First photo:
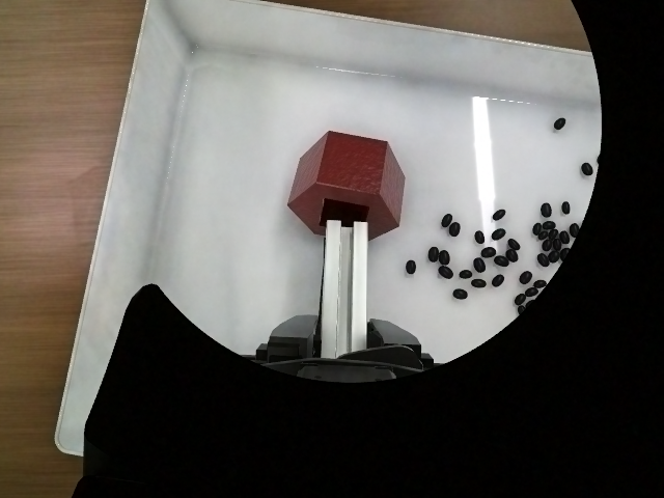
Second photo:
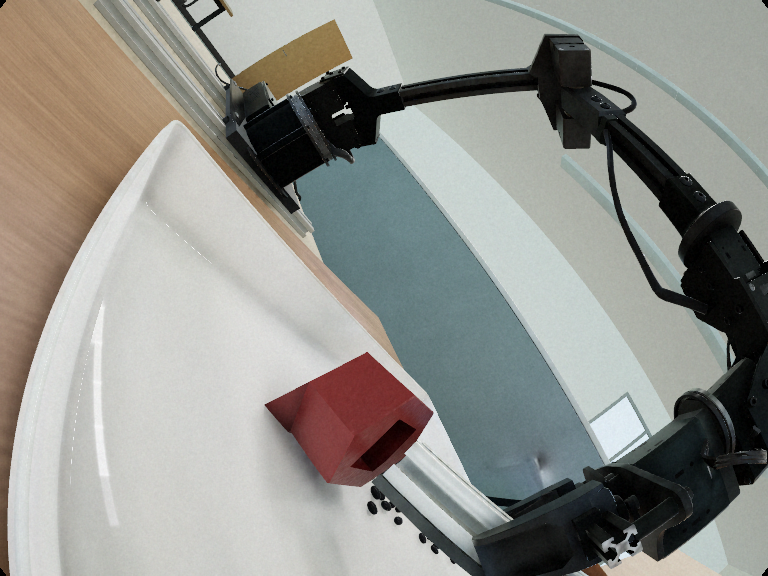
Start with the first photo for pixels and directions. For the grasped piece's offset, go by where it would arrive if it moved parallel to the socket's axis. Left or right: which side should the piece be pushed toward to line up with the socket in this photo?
left

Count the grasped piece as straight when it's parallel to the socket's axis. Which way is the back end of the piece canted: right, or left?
It's canted right.

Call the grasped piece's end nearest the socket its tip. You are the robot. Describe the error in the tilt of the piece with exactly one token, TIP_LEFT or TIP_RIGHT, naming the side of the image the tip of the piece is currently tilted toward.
TIP_LEFT
